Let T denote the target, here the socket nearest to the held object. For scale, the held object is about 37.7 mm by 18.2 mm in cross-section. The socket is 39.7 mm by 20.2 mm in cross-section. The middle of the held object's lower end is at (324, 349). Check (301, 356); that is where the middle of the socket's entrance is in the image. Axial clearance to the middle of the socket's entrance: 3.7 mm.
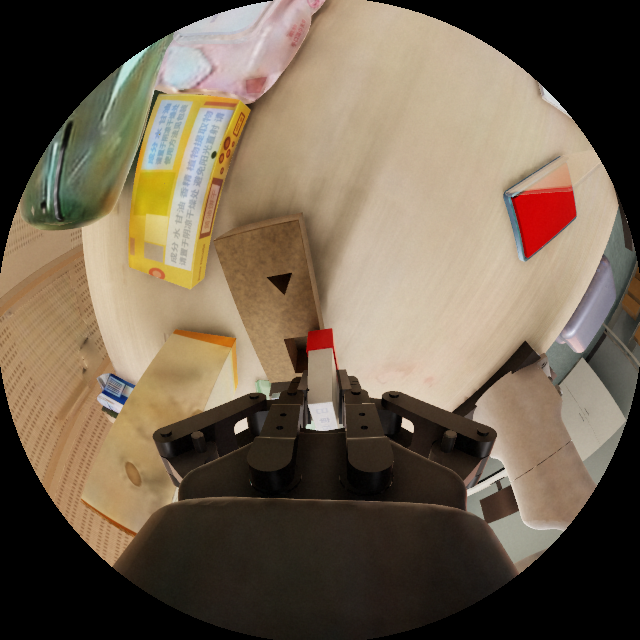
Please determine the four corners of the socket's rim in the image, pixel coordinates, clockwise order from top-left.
(283, 339), (309, 335), (318, 371), (295, 373)
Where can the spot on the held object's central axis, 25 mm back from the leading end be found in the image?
(324, 372)
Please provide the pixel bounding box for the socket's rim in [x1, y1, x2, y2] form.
[283, 335, 318, 373]
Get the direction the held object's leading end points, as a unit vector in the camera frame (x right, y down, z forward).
[0.01, -0.50, 0.86]
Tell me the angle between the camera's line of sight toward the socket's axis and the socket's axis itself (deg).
44
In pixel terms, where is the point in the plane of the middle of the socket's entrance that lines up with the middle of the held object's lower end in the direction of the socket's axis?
(324, 346)
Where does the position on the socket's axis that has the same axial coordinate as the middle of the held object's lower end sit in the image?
(301, 359)
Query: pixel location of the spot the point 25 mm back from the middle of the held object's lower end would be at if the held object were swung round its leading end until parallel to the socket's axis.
(324, 374)
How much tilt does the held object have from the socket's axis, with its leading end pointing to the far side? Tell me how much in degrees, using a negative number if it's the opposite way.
4
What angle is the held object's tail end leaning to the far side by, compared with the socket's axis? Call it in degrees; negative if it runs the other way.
-4
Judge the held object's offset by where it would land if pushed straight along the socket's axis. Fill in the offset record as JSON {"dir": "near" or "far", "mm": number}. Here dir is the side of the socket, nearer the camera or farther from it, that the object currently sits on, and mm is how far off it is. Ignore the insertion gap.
{"dir": "near", "mm": 11.1}
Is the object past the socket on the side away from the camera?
No
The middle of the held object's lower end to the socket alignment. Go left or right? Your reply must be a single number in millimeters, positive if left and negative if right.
17.6
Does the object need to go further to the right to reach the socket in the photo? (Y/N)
N
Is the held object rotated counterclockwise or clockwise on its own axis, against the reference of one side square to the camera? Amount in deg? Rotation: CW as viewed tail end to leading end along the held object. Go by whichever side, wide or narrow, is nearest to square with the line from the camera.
9 degrees counterclockwise
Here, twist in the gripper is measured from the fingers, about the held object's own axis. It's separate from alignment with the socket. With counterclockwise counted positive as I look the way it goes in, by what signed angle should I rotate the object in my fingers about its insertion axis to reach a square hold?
-8°
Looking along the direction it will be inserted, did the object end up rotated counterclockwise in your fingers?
Yes
